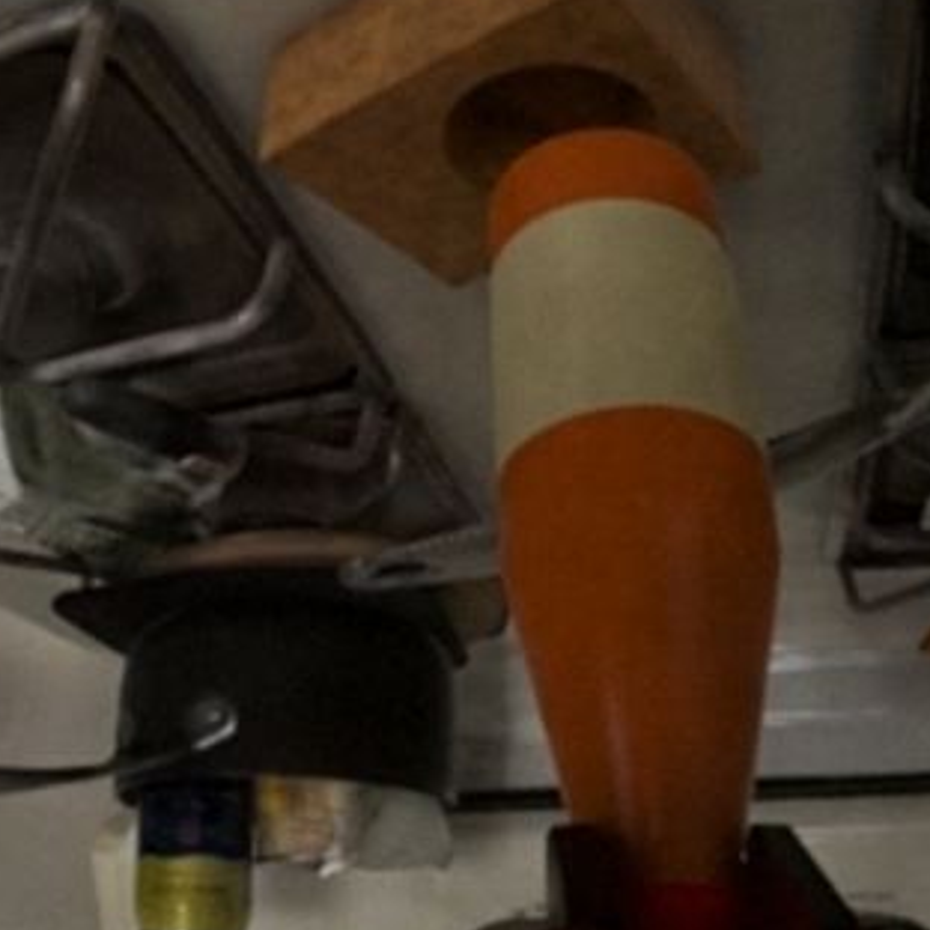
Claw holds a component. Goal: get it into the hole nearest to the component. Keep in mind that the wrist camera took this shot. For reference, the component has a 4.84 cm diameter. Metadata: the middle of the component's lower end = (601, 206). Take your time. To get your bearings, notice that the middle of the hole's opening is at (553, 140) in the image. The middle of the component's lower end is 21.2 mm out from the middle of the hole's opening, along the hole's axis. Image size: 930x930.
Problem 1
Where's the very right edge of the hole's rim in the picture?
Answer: (665, 136)
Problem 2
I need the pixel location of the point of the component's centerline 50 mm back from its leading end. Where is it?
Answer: (622, 380)
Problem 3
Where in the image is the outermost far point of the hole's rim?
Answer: (560, 207)
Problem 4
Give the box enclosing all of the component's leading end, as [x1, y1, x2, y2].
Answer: [494, 124, 708, 278]
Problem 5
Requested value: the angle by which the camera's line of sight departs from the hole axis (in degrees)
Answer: 47.5°
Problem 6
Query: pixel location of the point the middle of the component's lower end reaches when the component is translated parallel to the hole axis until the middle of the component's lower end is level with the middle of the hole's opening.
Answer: (594, 136)
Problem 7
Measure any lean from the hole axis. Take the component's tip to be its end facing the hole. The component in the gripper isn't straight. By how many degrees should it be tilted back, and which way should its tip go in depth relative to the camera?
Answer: 9.1°, tip toward the camera
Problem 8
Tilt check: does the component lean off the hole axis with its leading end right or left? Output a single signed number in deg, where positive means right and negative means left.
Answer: -1.4
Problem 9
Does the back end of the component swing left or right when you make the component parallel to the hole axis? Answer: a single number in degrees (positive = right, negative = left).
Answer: -1.4
